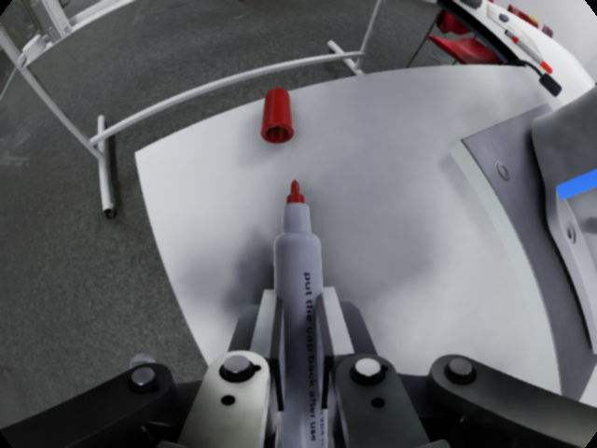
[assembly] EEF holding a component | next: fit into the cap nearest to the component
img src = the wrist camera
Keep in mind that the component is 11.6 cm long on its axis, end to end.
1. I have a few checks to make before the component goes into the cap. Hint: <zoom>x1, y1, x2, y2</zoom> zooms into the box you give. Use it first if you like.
<zoom>210, 50, 400, 240</zoom>
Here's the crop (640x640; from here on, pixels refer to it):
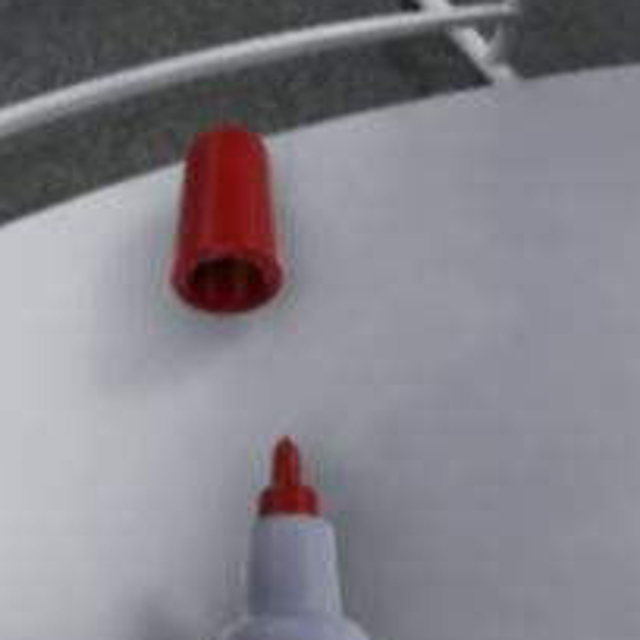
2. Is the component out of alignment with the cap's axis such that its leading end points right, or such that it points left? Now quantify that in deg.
0.5° right
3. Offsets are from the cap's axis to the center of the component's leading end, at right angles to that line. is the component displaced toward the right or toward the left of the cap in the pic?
toward the right
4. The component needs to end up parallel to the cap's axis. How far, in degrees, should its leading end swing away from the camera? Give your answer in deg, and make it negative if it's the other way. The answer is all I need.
0.0
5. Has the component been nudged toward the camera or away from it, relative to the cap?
Toward it
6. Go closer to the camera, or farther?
Farther.
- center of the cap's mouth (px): (227, 284)
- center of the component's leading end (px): (285, 434)
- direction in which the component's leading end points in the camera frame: [-0.04, -0.95, 0.30]
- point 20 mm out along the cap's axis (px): (227, 404)
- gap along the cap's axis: 28 mm
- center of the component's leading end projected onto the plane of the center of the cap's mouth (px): (277, 253)
